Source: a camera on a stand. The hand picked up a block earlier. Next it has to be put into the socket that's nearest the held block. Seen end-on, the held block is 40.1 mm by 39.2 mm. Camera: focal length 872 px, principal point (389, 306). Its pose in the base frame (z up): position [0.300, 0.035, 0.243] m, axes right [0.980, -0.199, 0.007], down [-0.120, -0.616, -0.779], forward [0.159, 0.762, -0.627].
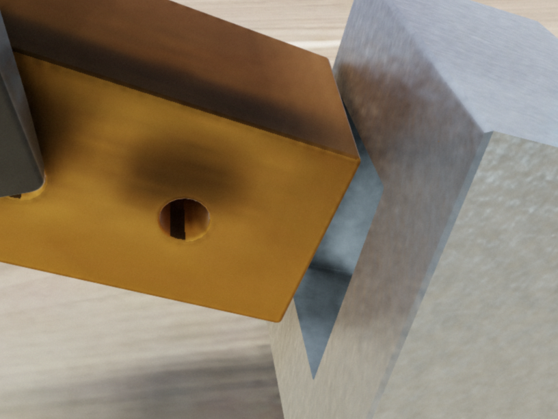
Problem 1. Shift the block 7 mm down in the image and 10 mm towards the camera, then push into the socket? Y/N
No. Swing the block's back end 4.2° down in the image and 3.0° away from the camera, pivoting on its leading end. Roll it 6.1° counterclockwise, as seen from its back end. Then make that move, and push it straight in.
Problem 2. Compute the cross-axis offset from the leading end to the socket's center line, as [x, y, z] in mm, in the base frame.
[-0.5, -12.7, -1.3]
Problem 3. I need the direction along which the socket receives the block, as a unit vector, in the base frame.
[0.94, 0.00, -0.34]
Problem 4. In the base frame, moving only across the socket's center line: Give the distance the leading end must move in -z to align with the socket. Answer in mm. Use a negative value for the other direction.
1
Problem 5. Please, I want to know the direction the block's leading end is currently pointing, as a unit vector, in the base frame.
[0.91, 0.01, -0.42]
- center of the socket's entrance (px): (326, 231)
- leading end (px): (306, 188)
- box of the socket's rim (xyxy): [285, 92, 384, 381]
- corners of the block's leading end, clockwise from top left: (330, 57), (363, 160), (280, 325), (263, 208)
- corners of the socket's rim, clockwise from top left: (339, 92), (384, 187), (313, 381), (285, 263)
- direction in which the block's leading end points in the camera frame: [0.88, 0.21, 0.42]
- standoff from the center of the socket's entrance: 3 mm
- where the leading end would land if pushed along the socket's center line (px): (319, 190)
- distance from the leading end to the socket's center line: 13 mm
